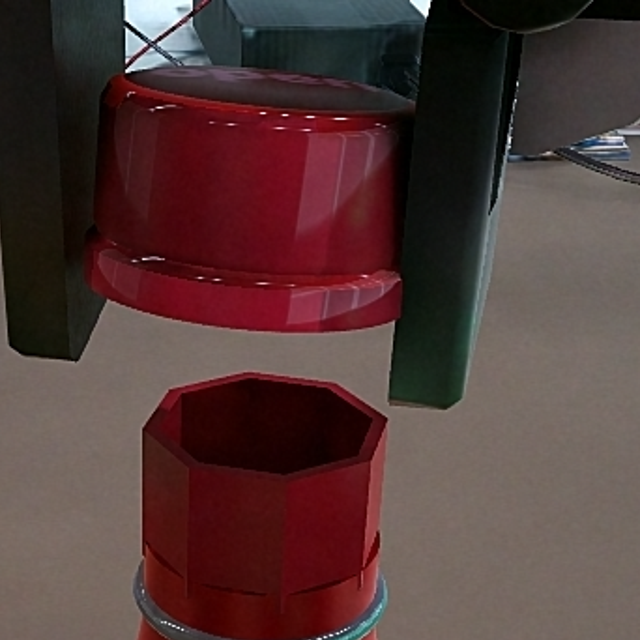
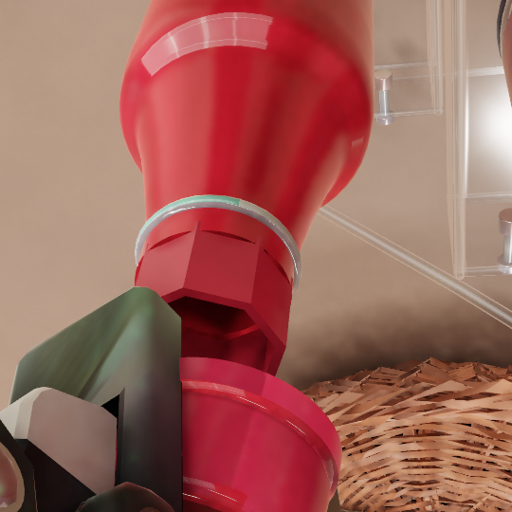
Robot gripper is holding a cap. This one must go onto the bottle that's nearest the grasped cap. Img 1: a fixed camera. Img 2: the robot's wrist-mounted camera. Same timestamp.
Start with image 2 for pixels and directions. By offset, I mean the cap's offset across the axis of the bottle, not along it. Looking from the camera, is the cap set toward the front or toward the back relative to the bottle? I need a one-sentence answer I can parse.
It is set toward the front.

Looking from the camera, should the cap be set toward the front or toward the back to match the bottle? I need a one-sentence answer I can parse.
It should be set toward the back.

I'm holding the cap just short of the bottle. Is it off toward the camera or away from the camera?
It's off toward the camera.

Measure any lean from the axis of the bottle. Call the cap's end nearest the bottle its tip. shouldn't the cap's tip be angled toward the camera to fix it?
no

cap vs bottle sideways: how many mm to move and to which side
5.4 mm, left

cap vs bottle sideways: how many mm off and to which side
5.4 mm, right

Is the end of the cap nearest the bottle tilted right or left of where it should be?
right

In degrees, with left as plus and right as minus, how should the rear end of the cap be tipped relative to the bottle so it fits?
-8°

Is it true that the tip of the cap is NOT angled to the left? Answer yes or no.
yes
